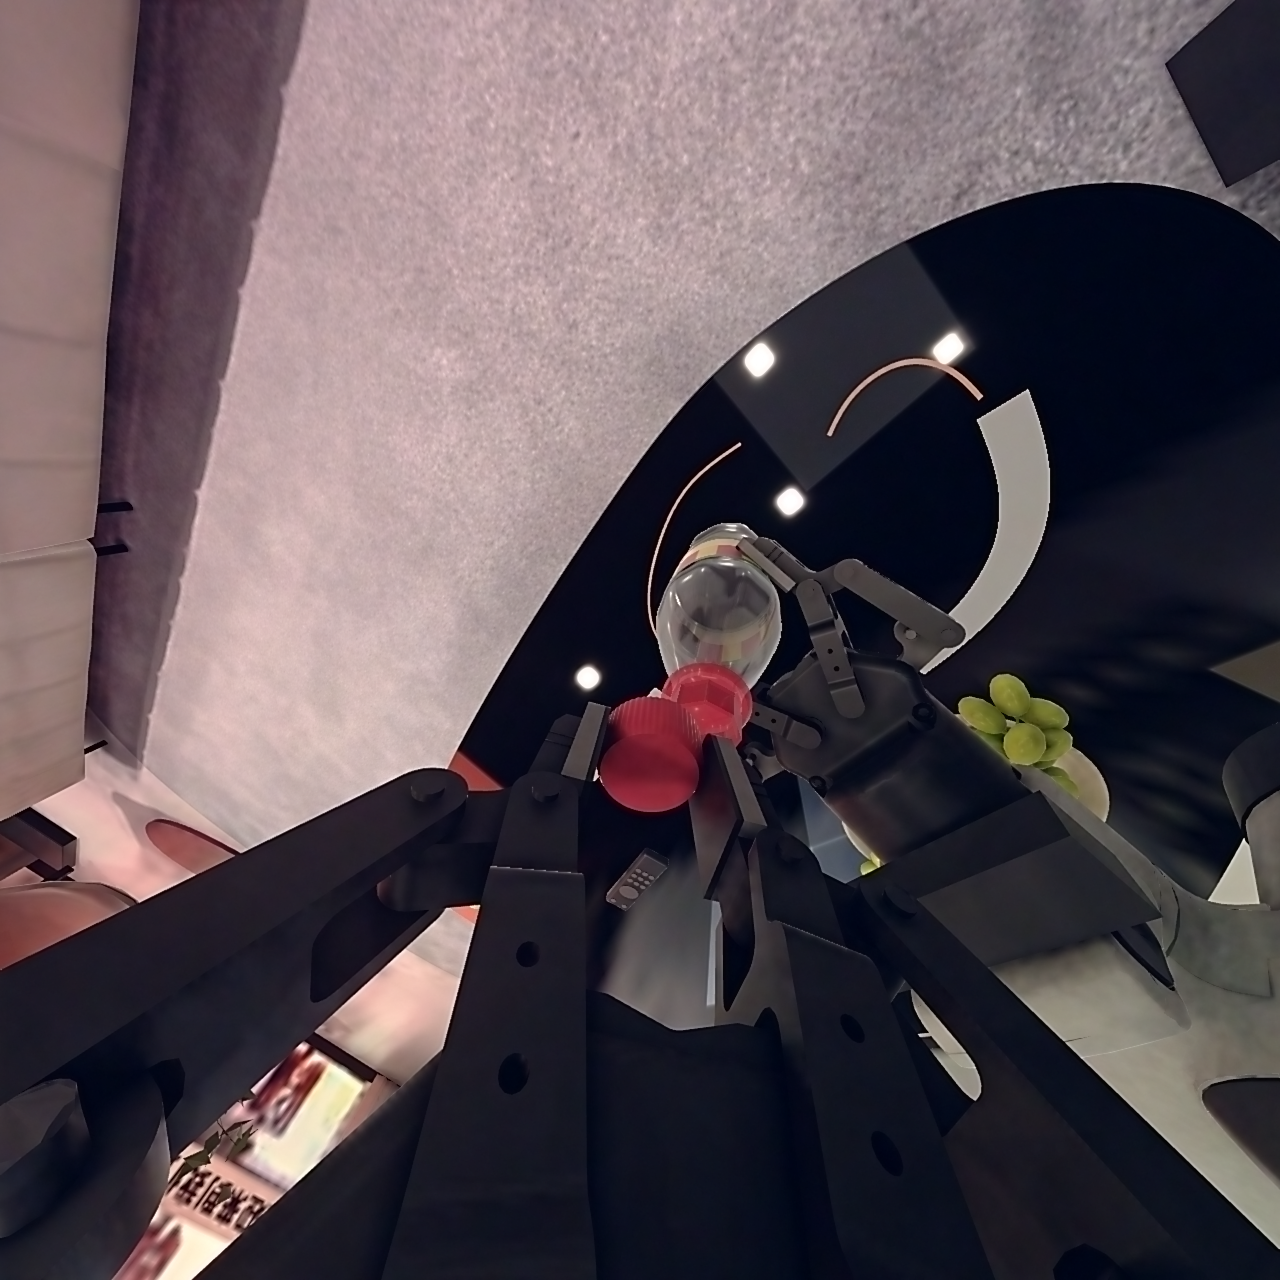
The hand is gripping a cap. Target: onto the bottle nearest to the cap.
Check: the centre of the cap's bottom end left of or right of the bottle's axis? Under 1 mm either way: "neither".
left
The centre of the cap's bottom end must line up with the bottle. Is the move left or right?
right
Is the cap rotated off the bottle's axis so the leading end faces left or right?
left
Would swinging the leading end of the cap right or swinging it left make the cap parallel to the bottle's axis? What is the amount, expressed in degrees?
9° right
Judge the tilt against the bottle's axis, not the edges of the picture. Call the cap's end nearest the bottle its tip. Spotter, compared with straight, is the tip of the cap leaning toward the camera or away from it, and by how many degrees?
Away from the camera, 5°
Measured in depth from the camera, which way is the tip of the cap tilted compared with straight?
Away from the camera
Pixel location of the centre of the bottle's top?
[701, 732]
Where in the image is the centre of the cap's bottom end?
[651, 738]
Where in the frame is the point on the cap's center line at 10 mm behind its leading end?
[650, 760]
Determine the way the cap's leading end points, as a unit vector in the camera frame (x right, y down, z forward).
[0.06, -0.38, 0.92]
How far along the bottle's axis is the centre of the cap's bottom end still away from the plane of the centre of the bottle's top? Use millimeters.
6.6 mm
